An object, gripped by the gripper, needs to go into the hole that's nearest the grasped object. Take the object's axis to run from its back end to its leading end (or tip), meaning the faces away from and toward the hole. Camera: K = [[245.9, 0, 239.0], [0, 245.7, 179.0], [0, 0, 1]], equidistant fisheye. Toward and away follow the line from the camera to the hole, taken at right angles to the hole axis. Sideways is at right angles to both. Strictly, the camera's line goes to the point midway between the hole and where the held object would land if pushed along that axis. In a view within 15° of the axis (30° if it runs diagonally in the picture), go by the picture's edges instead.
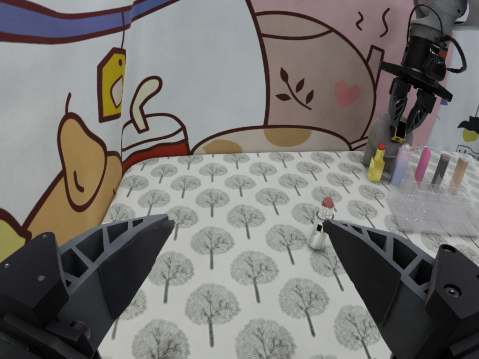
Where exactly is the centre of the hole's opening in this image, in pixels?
(394, 133)

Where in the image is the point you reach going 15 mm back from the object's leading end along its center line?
(400, 130)

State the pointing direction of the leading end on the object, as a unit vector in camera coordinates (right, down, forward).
[0.24, 0.09, 0.97]

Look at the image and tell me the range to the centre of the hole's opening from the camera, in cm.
50.5 cm

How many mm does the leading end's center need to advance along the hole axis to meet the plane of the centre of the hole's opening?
Can't tell exactly from this far: roughly 0 to 23 mm. A closer look would settle it.

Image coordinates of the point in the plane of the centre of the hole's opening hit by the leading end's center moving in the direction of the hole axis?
(394, 133)

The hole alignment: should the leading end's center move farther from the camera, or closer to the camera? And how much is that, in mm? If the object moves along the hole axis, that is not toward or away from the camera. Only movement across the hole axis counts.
Unclear from this view: somewhere between 6.0 mm closer and 4.0 mm farther. A closer look or another angle would help.

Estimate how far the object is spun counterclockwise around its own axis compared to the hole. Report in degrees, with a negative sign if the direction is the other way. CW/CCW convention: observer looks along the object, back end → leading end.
-12

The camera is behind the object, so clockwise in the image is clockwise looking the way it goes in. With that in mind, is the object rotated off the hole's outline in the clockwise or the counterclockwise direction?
It's rotated off in the clockwise direction.
